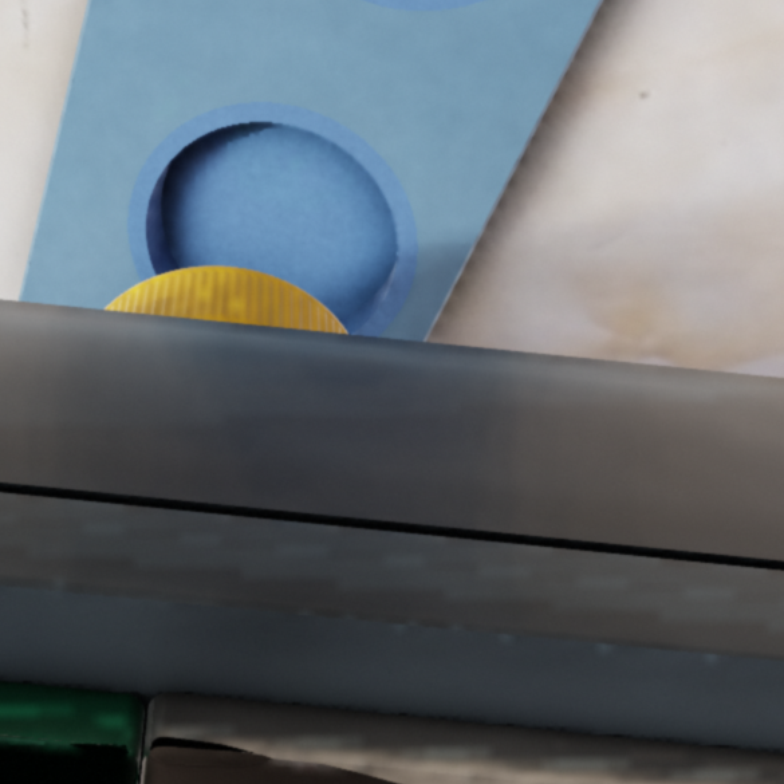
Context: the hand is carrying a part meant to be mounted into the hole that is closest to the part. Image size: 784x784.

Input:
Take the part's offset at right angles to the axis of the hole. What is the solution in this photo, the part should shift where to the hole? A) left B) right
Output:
A
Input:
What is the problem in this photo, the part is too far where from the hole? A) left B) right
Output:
B
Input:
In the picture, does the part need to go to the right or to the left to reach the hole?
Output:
It needs to go to the left.
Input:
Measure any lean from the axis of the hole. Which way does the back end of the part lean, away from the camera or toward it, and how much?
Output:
Toward the camera, 5 degrees.
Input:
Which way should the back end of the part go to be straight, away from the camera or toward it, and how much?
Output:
Away from the camera, 5 degrees.
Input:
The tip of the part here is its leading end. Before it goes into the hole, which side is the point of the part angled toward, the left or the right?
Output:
It's angled toward the left.
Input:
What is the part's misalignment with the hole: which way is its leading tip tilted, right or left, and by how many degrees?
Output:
Left, 10 degrees
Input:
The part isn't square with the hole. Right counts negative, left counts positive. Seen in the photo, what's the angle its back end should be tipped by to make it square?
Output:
10°
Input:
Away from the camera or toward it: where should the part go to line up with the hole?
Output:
Toward it
